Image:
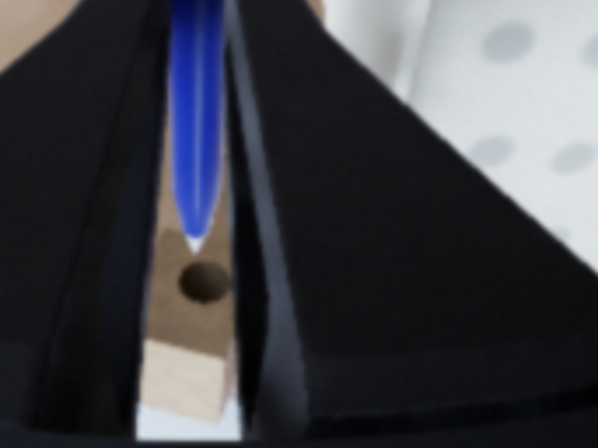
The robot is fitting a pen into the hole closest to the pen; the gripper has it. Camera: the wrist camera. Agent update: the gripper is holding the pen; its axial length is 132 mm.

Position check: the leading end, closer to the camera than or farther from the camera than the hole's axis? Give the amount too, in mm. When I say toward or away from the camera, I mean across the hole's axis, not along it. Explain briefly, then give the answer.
Leading end at x=195, y=250, hole at x=204, y=282
Gap along the axis ≈ 15.2 mm
Pushed straight in, it lands at x=194, y=288
Its miss has a component of 6.7 px closer to the camera
Scale that way ≈ 4.33 px/mm
Offset = 6.7 / 4.33 = 1.5 mm
Final answer: 1.5 mm closer
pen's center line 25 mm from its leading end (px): x=196, y=170
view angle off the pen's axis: 32°
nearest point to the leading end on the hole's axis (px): x=206, y=243
